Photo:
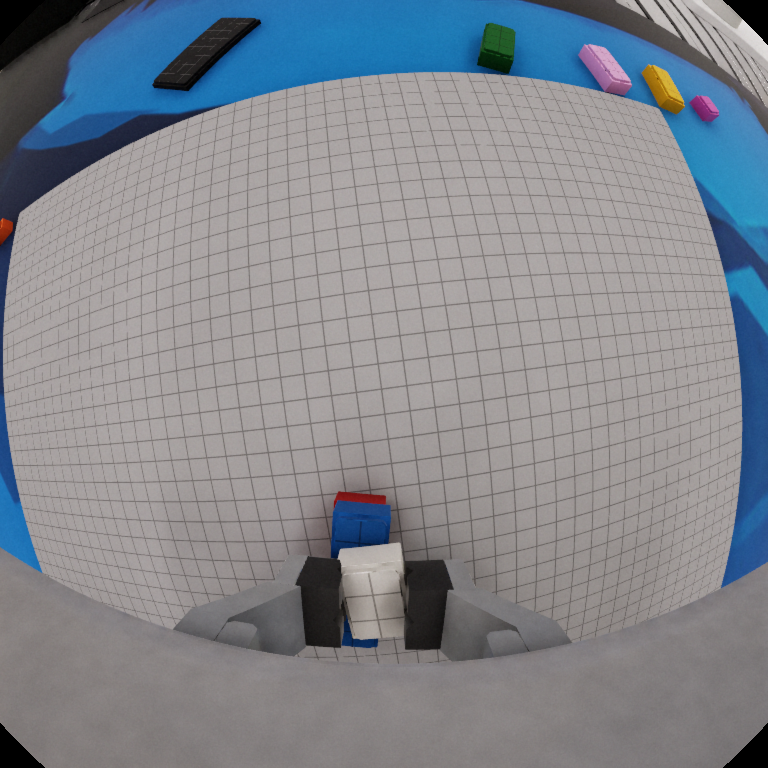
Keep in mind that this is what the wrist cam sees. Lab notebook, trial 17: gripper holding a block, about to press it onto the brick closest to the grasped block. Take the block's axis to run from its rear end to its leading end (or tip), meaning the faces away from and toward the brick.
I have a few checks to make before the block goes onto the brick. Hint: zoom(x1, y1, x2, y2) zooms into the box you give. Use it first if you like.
zoom(220, 370, 540, 690)
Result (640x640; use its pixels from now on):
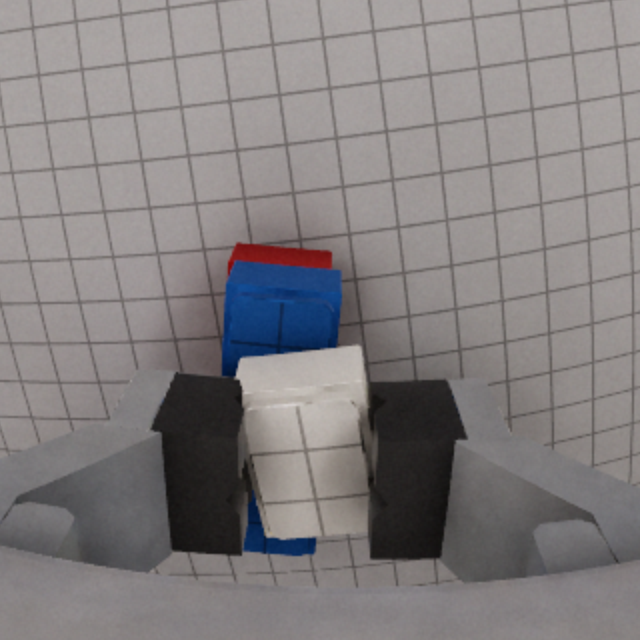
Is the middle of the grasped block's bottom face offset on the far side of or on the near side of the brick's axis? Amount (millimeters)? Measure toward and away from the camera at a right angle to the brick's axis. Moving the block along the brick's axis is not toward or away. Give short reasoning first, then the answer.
Leading end at (313, 426), brick at (271, 442)
Gap along the axis ≈ 3.2 mm
Pushed straight on, it lands at (313, 414)
Its miss has a component of 32.7 px to the near side
Scale that way ≈ 5.72 px/mm
Offset = 32.7 / 5.72 = 5.7 mm
Answer: 5.7 mm to the near side
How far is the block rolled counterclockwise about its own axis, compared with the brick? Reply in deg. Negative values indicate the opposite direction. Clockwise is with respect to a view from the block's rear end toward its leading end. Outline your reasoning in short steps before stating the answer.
Across its leading end, its midline runs from (255, 431) to (371, 419)
Matched to the brick, that would run from (254, 420) to (371, 429)
So it's rolled about 13° counterclockwise
Answer: 13
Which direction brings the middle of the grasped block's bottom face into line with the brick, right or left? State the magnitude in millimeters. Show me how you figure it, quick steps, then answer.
Leading end at (313, 426), brick at (271, 442)
Gap along the axis ≈ 3.2 mm
Pushed straight on, it lands at (313, 414)
Its miss has a component of 38.8 px right
Scale that way ≈ 7.17 px/mm
Offset = 38.8 / 7.17 = 5.4 mm
Answer: 5.4 mm left
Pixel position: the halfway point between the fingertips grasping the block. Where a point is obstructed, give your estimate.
(310, 420)
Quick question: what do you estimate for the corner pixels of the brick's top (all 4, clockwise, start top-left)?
(229, 294), (335, 304), (309, 559), (219, 550)
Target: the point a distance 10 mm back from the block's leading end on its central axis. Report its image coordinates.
(311, 468)
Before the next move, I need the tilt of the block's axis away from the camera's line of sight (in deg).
33
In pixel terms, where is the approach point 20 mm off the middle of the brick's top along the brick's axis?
(258, 529)
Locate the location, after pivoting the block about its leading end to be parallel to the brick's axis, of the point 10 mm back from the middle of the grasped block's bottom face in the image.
(311, 467)
